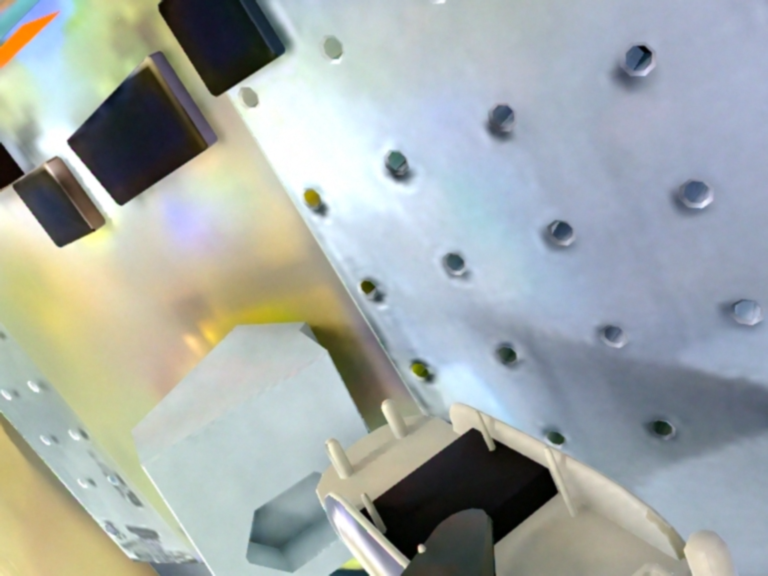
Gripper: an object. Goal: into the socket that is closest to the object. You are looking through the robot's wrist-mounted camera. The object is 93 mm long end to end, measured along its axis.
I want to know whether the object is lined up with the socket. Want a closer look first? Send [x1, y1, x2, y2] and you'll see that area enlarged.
[90, 126, 540, 576]
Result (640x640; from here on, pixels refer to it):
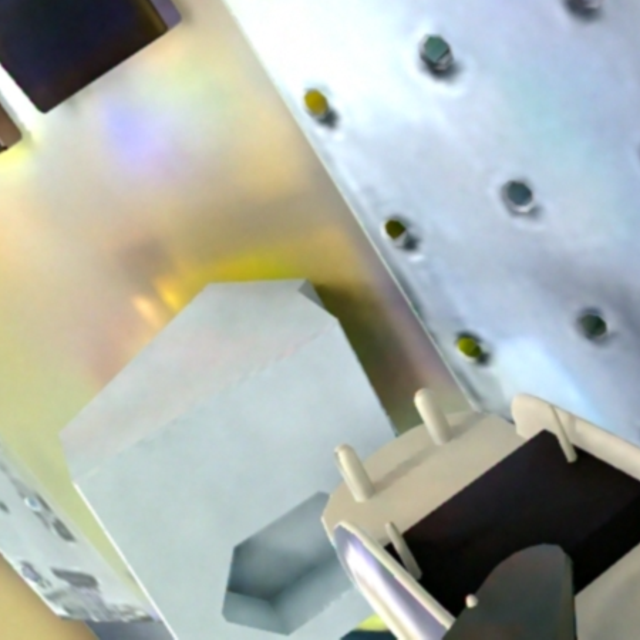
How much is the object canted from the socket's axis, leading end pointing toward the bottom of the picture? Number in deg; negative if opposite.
1
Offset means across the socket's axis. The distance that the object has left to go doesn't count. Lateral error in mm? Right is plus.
7.2 mm
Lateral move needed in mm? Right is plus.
-7.2 mm
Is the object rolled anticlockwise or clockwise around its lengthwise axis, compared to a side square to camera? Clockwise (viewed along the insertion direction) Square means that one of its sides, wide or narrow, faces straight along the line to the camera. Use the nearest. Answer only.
clockwise
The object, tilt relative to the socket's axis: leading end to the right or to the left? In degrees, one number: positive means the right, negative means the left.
-3
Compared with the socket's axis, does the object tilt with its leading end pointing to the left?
yes
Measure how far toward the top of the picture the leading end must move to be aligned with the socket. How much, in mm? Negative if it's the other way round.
-23.9
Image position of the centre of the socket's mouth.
(303, 563)
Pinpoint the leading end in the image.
(383, 452)
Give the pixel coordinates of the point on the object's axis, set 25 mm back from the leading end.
(466, 516)
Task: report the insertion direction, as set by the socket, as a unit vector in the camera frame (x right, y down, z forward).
[-0.40, -0.15, 0.91]
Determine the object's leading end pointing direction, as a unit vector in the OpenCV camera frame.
[-0.44, -0.13, 0.89]
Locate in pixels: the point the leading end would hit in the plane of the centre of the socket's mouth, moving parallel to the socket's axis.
(343, 415)
